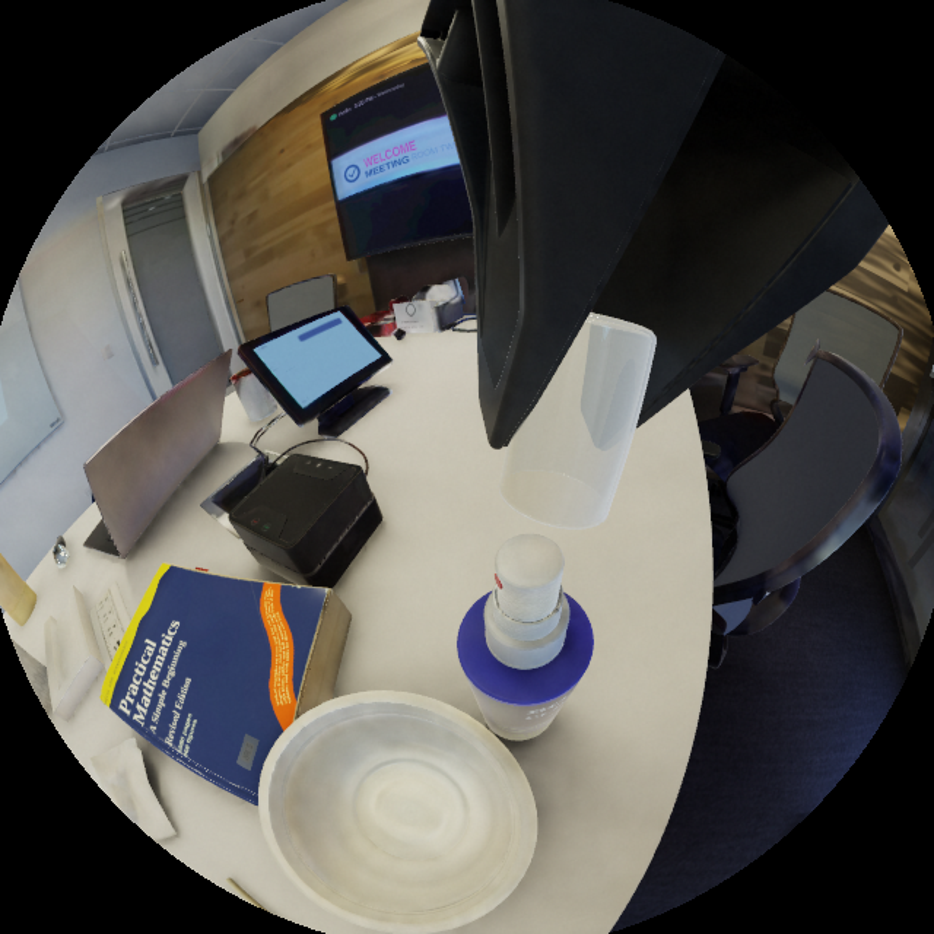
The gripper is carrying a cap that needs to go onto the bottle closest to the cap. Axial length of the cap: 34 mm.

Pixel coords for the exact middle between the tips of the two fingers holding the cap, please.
[543, 424]
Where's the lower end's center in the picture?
[554, 495]
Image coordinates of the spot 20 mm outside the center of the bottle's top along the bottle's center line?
[531, 499]
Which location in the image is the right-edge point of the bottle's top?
[565, 560]
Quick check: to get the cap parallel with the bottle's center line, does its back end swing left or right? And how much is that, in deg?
11° left
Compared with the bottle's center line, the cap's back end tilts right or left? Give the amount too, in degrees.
11° right
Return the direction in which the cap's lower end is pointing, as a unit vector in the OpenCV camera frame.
[-0.12, 0.89, 0.43]
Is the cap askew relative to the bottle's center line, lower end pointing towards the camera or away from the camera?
towards
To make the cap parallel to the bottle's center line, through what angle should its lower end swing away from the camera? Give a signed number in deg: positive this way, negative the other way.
14
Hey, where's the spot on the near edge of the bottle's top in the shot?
[526, 588]
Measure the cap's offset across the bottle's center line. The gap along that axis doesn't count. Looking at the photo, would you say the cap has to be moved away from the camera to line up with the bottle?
Yes
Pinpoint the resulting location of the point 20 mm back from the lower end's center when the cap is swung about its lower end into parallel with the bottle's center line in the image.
[559, 403]
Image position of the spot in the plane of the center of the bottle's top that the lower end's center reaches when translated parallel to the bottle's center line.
[547, 564]
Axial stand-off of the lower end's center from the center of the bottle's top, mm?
22.6 mm
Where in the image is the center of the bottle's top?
[529, 558]
